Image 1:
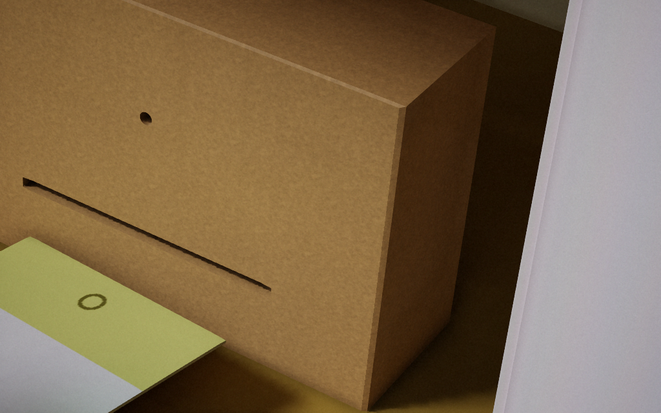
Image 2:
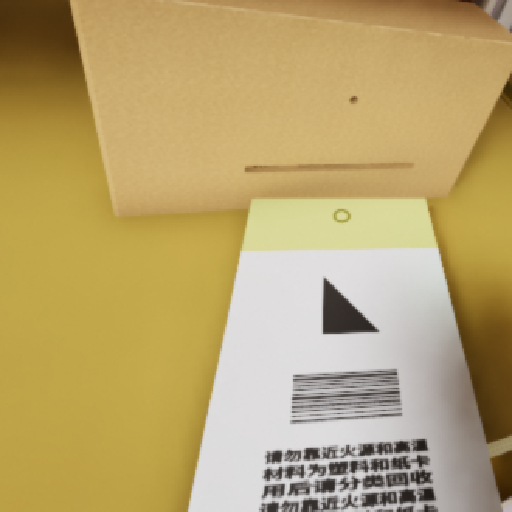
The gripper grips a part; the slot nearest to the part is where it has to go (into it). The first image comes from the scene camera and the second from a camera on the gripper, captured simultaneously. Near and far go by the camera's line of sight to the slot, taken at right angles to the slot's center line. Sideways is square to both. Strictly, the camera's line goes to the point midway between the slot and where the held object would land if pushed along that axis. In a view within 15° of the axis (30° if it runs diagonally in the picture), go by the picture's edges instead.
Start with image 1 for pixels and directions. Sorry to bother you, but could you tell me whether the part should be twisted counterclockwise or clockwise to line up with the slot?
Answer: Clockwise
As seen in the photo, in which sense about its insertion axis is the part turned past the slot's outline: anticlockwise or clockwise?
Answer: anticlockwise
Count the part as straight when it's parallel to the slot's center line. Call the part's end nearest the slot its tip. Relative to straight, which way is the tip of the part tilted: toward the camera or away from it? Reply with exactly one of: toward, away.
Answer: toward
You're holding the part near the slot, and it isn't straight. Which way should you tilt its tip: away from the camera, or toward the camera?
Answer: away
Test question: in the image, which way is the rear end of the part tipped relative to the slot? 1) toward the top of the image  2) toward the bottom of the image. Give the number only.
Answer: 1
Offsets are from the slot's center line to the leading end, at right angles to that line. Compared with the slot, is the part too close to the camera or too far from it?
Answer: Too far
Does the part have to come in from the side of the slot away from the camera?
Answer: Yes
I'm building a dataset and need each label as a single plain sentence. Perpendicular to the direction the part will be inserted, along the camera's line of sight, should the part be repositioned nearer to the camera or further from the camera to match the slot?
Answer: It should be repositioned nearer to the camera.
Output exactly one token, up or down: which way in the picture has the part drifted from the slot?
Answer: down
